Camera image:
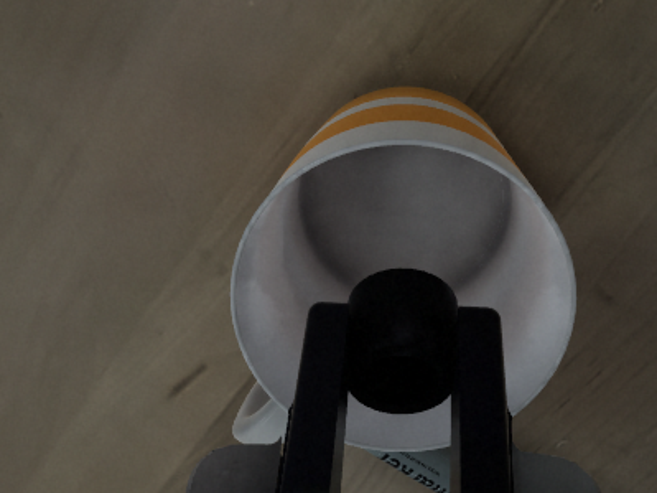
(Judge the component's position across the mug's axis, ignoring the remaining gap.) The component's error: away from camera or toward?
Toward the camera.

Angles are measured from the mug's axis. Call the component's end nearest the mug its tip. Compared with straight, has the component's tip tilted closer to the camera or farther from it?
Closer to the camera.

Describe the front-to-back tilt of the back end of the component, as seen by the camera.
Leaning away from the camera

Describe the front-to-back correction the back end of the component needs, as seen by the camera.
Leaning toward the camera
